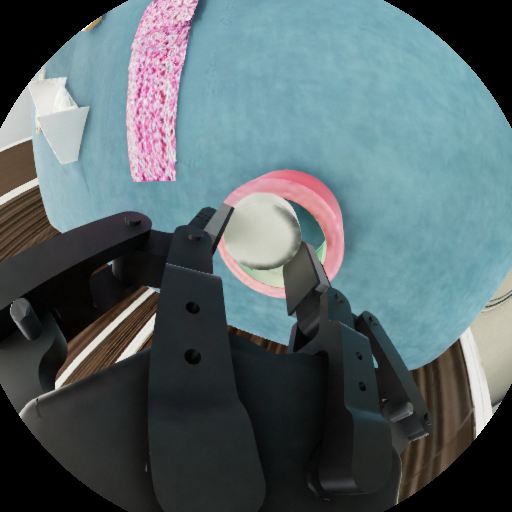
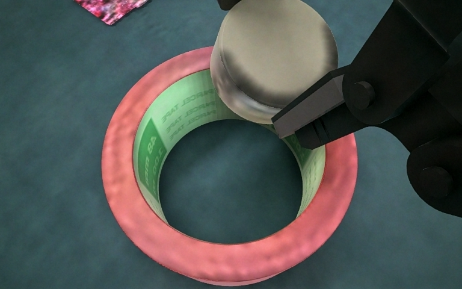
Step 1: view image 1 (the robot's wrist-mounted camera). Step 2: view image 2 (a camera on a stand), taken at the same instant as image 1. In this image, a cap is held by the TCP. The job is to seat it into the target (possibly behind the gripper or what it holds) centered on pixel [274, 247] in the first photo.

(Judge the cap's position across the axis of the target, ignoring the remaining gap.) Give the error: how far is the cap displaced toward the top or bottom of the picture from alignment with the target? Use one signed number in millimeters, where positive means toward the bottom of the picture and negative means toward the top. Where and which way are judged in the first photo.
-25 mm
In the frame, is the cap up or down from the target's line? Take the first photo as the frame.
It's up from the line in the frame.
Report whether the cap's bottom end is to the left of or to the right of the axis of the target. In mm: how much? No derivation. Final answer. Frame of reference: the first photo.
left, 3 mm
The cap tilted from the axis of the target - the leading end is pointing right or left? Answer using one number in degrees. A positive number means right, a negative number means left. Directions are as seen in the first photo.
-17.4
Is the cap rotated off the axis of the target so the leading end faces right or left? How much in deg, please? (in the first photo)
left, 17.4 degrees
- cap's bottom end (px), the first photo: (263, 225)
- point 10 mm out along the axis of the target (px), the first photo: (270, 254)
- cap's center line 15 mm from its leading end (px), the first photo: (262, 237)
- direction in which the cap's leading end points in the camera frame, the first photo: [0.06, -0.56, 0.83]
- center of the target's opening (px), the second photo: (229, 144)
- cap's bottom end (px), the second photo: (263, 71)
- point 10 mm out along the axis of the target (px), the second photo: (228, 133)
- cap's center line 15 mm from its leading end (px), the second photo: (278, 52)
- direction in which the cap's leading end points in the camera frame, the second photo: [-0.21, 0.21, 0.95]
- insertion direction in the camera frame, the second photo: [0.01, 0.41, 0.91]
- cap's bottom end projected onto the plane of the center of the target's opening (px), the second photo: (260, 97)
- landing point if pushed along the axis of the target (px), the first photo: (271, 215)
